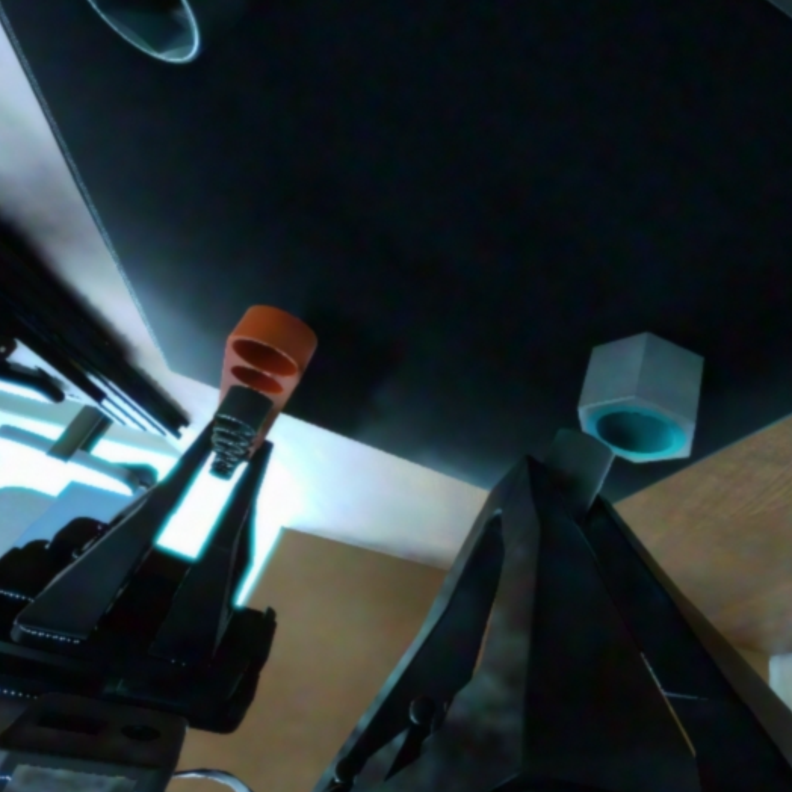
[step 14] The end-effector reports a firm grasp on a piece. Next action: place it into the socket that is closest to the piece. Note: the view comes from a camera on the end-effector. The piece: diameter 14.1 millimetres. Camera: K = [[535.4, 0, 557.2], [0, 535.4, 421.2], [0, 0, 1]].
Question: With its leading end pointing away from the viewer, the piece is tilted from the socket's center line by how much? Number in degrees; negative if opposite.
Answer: -14
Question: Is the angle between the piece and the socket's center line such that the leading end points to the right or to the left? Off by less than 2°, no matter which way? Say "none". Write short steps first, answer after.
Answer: Leading end at x=587, y=440
10 mm back along its center line: x=569, y=479
If it were straight, that would be at x=578, y=479
The difference has a component of 9.3 px to the left
At about 4.48 px/mm, that's 9.3 / 4.48 = 2.1 mm
Its tail end leans asin(2.1 / 10) = 12° that way, so its leading end points to the right
Final answer: Right
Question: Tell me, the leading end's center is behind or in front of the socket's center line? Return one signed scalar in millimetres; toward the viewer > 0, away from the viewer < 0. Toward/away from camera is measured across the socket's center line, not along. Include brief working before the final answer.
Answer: Leading end at x=587, y=440, socket at x=635, y=433
Gap along the axis ≈ 6.6 mm
Pushed straight in, it lands at x=593, y=416
Its miss has a component of 7.8 px toward the viewer
Scale that way ≈ 2.11 px/mm
Offset = 7.8 / 2.11 = 3.7 mm
Final answer: 3.7
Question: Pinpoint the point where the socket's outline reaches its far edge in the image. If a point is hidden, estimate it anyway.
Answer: x=629, y=451
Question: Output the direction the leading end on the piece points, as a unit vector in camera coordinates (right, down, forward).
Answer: [0.43, -0.87, 0.23]
